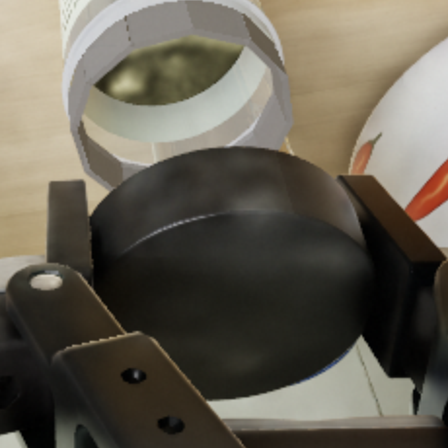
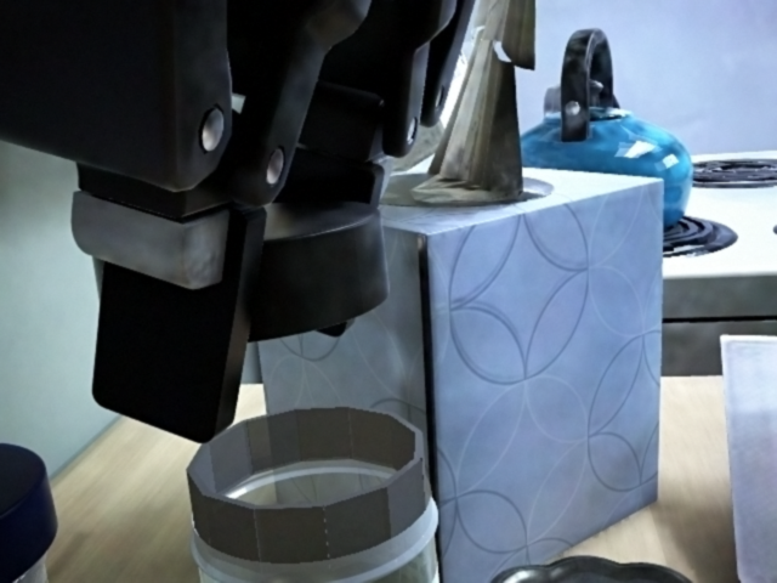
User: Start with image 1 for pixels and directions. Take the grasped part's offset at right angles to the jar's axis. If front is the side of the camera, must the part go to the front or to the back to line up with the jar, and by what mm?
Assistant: To the front, 8 mm.
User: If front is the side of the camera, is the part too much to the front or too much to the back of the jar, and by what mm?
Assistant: Too much to the back, 8 mm.
